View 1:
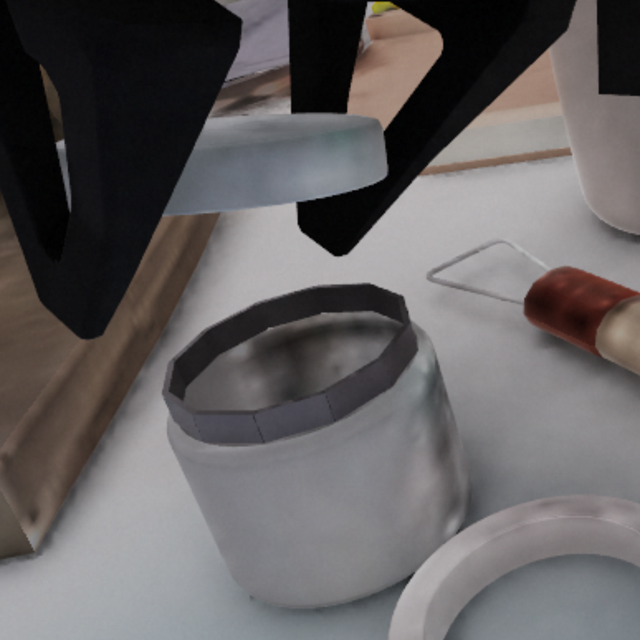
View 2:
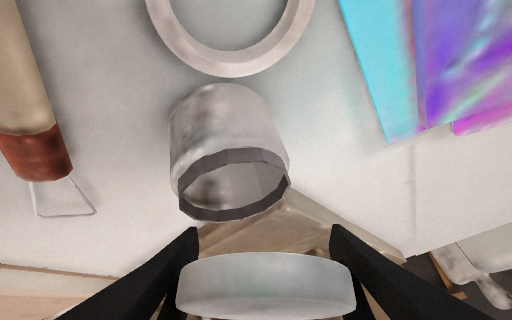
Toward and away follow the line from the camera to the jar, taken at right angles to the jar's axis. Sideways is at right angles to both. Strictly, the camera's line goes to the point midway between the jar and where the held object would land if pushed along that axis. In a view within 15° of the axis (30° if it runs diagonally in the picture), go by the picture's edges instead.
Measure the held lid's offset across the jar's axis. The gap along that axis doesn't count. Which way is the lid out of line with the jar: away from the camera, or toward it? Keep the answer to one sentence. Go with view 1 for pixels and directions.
It is out of line toward the camera.
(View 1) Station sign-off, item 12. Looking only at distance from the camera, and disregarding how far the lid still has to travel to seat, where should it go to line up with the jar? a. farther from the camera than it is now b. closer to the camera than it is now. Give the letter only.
a
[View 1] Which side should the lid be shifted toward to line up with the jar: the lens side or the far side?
the far side
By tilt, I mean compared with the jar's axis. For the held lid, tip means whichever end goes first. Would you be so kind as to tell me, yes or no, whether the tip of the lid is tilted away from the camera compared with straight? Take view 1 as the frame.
No
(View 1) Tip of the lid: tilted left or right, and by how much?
Left by 11°
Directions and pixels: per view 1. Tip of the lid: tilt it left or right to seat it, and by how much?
Right by 11°
